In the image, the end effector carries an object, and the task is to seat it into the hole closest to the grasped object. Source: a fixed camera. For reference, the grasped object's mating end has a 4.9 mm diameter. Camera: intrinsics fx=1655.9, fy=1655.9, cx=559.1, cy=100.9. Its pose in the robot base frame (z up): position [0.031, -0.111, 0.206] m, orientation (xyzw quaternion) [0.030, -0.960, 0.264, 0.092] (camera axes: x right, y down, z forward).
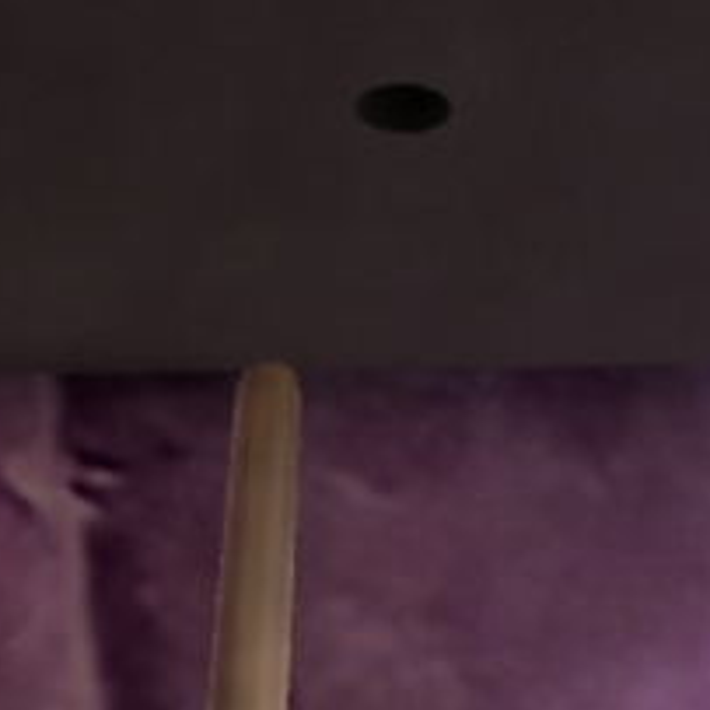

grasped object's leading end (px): (270, 366)
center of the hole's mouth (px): (403, 108)
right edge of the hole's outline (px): (452, 111)
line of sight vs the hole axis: 60 degrees
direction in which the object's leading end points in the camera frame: [-0.02, -0.86, 0.50]
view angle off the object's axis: 69 degrees
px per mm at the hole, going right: 13.5
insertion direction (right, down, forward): [-0.02, -0.86, 0.51]
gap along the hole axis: 21 mm
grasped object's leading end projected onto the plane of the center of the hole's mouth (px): (289, 93)
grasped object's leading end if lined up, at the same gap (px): (396, 378)
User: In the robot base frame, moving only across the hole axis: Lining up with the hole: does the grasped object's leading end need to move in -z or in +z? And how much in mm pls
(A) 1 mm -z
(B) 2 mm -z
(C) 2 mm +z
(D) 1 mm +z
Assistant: A
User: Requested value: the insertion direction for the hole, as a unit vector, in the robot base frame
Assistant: [0.03, -1.00, 0.00]
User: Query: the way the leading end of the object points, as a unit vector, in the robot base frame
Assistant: [0.03, -1.00, 0.01]
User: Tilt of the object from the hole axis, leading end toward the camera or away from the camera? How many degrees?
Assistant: 0 degrees
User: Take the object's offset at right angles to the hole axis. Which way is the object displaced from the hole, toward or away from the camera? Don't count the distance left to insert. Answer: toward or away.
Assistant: toward
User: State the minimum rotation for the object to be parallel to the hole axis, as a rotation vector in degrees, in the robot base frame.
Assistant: [0, 0, 0]
